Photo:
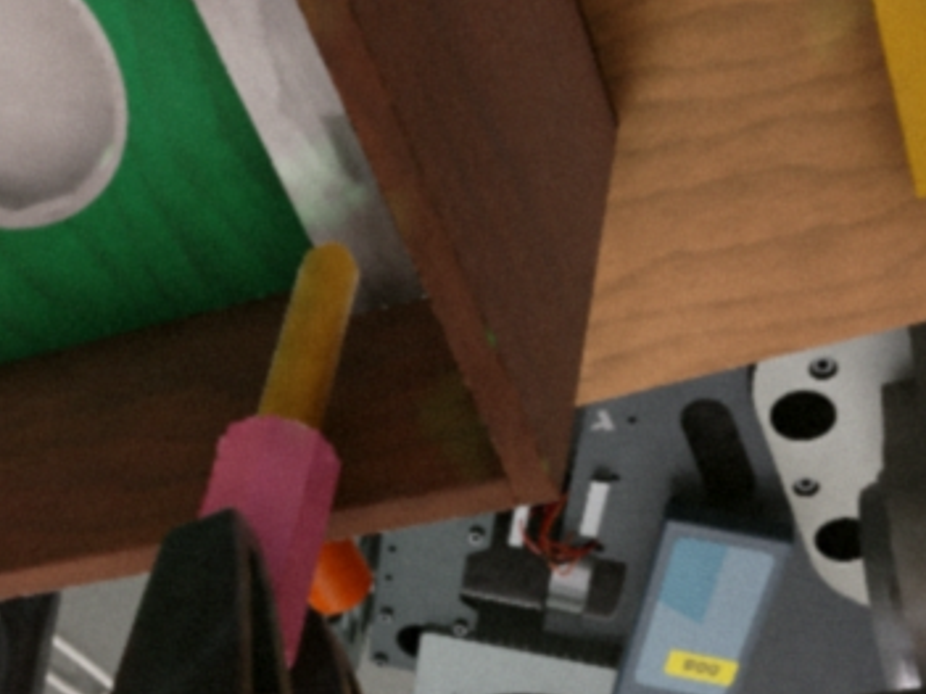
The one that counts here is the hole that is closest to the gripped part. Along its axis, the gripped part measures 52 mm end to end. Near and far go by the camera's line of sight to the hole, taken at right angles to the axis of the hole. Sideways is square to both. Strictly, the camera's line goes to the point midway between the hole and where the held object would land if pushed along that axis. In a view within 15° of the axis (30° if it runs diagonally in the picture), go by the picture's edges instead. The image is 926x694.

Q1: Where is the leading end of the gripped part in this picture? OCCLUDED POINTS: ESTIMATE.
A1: (334, 251)
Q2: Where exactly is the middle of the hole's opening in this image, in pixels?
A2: (373, 141)
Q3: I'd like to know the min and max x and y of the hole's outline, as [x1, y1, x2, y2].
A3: [323, 95, 423, 184]
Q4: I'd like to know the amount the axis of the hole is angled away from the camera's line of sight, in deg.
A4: 30.0
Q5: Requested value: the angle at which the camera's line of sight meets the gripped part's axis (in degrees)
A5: 42.1
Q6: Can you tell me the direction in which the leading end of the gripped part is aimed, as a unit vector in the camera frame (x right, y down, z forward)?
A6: [0.15, -0.77, 0.62]
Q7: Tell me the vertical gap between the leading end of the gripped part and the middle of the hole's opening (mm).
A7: 7.8
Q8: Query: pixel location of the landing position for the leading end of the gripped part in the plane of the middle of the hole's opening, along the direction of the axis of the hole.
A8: (350, 214)
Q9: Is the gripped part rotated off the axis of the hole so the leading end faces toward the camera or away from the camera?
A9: Toward
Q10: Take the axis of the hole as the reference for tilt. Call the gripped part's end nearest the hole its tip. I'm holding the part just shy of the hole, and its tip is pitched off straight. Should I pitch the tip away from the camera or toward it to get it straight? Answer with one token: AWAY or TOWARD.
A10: AWAY
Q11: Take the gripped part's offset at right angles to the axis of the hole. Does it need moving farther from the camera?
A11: No.
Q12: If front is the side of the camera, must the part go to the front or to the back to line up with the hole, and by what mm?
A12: To the front, 9.6 mm.
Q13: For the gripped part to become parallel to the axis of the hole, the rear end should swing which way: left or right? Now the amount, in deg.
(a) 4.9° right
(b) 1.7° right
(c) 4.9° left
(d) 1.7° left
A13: c
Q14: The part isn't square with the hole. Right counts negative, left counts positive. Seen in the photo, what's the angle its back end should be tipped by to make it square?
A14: 4.9°
